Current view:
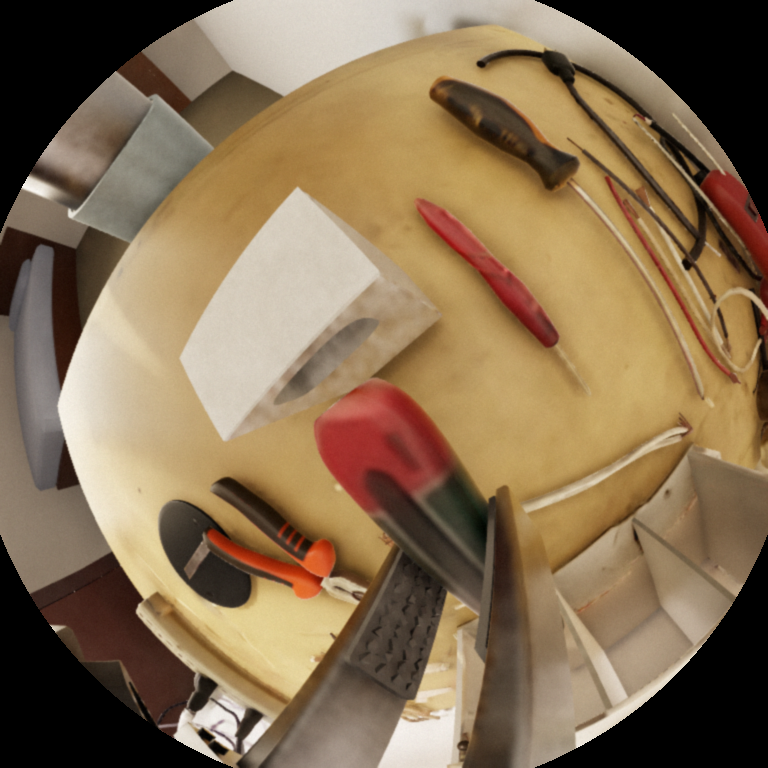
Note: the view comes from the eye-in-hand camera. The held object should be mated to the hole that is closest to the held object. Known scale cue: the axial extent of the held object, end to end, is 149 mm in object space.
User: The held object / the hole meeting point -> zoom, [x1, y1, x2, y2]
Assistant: [190, 210, 630, 650]
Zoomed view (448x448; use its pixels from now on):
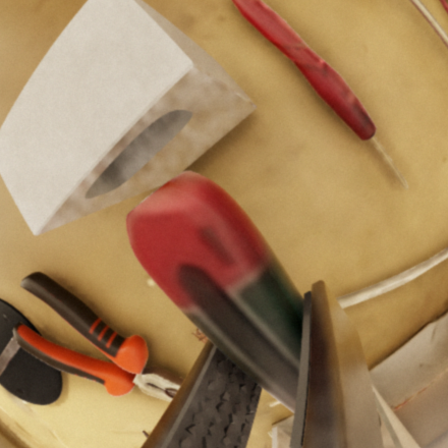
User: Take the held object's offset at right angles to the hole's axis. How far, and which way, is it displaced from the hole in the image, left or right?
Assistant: 1.8 mm left
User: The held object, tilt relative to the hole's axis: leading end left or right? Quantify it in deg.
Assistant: left, 0.4 degrees
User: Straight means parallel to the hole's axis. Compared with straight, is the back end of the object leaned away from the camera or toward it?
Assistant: Away from the camera
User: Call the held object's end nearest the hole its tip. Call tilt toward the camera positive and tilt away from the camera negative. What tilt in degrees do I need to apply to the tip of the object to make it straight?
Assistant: -4.8°
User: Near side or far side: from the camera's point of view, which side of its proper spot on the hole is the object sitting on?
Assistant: Far side
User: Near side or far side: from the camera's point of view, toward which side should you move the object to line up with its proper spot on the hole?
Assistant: Near side
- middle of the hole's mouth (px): [137, 156]
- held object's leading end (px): [155, 192]
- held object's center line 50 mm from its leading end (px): [265, 328]
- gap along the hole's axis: 9.5 mm
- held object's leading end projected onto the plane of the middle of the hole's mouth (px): [134, 163]
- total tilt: 4.8 degrees
